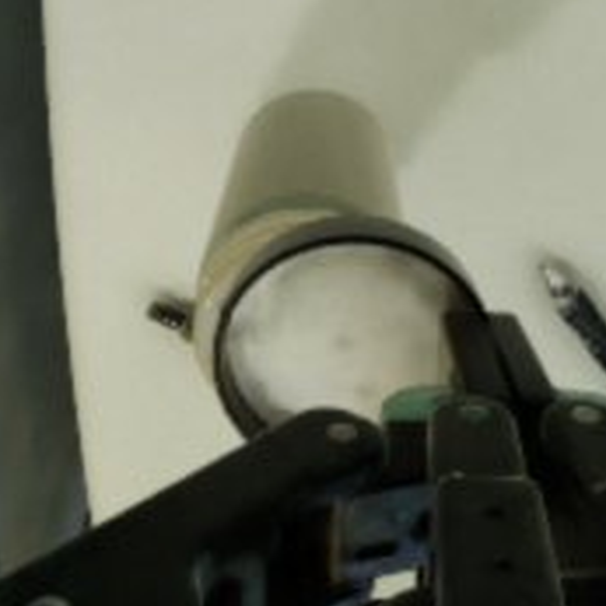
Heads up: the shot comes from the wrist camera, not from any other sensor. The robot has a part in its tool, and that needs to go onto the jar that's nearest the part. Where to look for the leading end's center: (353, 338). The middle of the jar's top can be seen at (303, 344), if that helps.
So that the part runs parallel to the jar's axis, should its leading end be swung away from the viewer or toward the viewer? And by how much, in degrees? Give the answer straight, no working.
6° toward

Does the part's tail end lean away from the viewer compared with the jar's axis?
no

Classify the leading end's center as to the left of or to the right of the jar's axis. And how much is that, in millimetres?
9.8 mm right

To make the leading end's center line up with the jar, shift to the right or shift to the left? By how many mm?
9.8 mm left

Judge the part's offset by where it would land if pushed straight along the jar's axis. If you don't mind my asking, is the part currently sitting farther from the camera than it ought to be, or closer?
closer

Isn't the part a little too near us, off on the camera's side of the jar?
Yes

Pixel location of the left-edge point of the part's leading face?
(219, 338)

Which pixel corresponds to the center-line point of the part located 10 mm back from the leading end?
(354, 361)

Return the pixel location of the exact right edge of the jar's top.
(414, 344)

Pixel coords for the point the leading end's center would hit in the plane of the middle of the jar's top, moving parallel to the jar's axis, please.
(353, 331)
